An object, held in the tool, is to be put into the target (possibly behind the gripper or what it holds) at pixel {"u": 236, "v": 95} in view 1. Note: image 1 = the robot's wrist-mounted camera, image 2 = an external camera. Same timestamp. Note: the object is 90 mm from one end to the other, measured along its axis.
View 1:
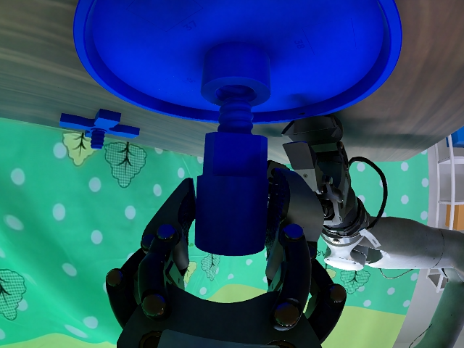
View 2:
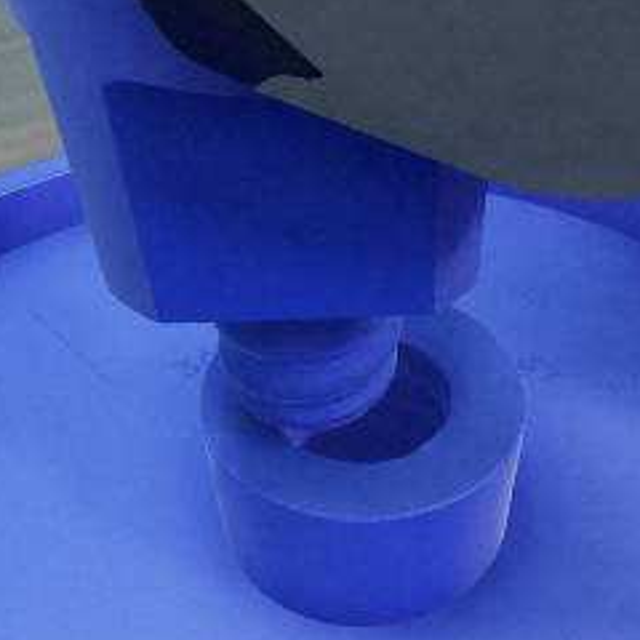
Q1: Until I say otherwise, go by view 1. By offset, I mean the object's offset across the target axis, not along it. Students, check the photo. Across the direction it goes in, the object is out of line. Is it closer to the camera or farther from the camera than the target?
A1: Farther

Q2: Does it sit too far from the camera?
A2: Yes.
